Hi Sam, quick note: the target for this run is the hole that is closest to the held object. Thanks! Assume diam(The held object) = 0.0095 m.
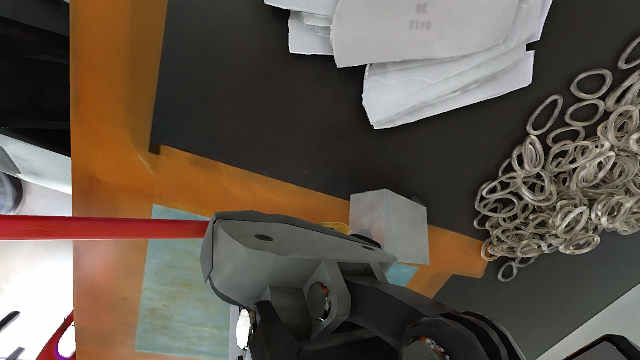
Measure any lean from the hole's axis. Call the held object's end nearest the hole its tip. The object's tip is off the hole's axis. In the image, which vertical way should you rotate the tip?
Down

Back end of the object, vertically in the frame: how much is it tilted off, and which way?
8°, down

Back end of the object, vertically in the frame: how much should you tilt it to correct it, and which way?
8°, up

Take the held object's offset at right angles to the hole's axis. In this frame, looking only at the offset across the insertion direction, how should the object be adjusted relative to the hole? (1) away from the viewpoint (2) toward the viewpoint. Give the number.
2

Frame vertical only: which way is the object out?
Toward the top

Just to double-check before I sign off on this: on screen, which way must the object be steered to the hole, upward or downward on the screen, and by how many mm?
Downward, 3.8 mm

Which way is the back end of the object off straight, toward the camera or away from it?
Toward the camera, by 2°.

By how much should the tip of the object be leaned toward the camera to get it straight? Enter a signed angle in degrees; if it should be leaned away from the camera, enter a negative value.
2°
